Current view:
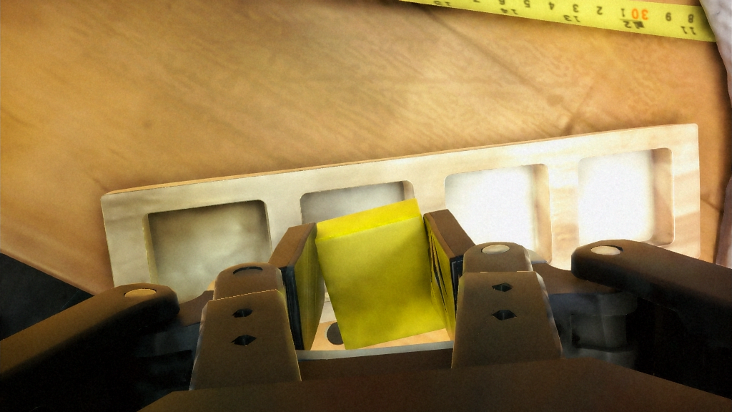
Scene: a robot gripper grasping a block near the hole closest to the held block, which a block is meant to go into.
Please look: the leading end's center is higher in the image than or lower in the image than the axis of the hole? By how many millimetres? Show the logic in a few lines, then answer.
Leading end at (381, 263), hole at (362, 241)
Gap along the axis ≈ 39.5 mm
Pushed straight in, it lands at (355, 235)
Its miss has a component of 5.8 px toward the top of the picture
Scale that way ≈ 2.86 px/mm
Offset = 5.8 / 2.86 = 2.0 mm
So: higher, 2.0 mm
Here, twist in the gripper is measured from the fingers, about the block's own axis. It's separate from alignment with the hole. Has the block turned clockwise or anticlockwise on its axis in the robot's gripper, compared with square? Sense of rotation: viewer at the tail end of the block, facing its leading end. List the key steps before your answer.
Across its leading end, its midline runs from (332, 275) to (430, 250)
Square in the fingers, that would run from (331, 267) to (431, 258)
So it's rolled about 10° anticlockwise
So: anticlockwise
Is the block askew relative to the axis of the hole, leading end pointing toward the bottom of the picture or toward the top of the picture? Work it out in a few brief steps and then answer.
Leading end at (381, 263)
10 mm back along its center line: (382, 277)
If it were straight, that would be at (389, 272)
The difference has a component of 5.1 px toward the bottom of the picture
At about 3.71 px/mm, that's 5.1 / 3.71 = 1.4 mm
Its tail end leans asin(1.4 / 10) = 8° that way, so its leading end points toward the top of the picture
So: up
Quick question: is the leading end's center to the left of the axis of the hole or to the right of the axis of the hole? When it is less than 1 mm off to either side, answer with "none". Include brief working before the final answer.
Leading end at (381, 263), hole at (362, 241)
Gap along the axis ≈ 39.5 mm
Pushed straight in, it lands at (355, 235)
Its miss has a component of 6.4 px to the left
Scale that way ≈ 2.87 px/mm
Offset = 6.4 / 2.87 = 2.2 mm
So: left
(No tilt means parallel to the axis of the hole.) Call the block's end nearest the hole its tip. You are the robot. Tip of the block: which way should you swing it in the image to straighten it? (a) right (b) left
b
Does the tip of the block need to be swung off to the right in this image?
No.
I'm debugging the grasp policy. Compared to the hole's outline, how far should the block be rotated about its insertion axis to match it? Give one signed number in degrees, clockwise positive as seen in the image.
10°
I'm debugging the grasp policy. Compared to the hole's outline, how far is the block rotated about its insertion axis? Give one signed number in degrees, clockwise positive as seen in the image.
-10°
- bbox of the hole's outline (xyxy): [298, 178, 422, 303]
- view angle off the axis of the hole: 16°
